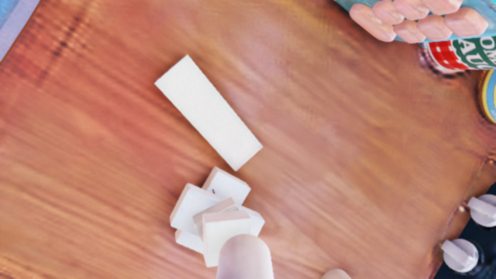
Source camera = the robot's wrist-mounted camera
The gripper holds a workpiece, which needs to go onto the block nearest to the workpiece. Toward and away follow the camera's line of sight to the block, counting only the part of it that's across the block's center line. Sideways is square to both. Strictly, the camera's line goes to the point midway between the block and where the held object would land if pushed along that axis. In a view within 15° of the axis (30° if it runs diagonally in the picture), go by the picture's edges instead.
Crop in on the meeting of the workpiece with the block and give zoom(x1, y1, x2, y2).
zoom(160, 159, 280, 279)
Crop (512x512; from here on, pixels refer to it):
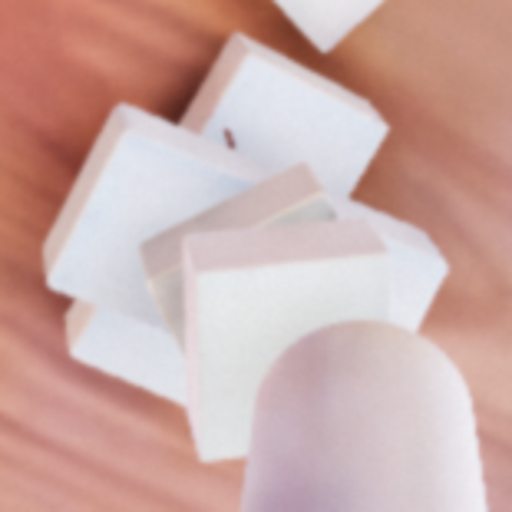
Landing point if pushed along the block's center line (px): (337, 366)

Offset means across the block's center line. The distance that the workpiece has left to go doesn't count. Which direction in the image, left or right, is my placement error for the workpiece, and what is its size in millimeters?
Right, 5 mm

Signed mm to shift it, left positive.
5 mm

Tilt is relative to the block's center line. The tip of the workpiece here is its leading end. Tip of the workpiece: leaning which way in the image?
Right

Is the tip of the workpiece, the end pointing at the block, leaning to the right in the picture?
Yes

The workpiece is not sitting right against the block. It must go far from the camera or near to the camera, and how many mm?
Near to the camera, by 4 mm.

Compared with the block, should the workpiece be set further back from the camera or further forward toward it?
Further forward
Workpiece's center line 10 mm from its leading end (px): (362, 459)
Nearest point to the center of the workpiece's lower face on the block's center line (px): (319, 410)
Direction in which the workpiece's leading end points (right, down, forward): [0.00, -0.21, 0.98]
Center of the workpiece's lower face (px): (363, 418)
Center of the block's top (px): (296, 358)
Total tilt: 15°
